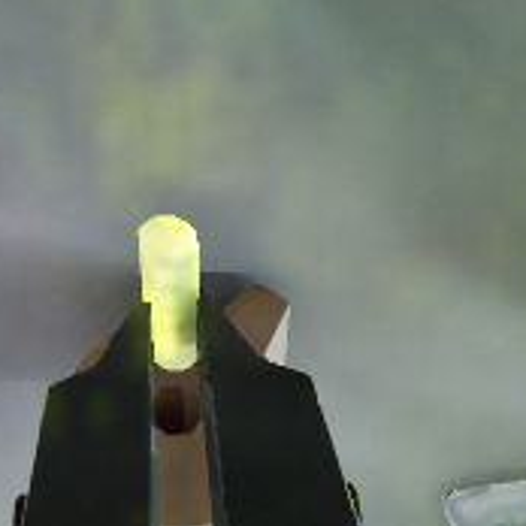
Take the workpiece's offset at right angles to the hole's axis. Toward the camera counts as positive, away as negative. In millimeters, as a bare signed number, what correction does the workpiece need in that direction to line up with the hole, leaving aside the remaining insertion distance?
-1.6
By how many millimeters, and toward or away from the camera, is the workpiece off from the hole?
1.6 mm toward the camera.
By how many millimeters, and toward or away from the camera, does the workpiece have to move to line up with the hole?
1.6 mm away from the camera.
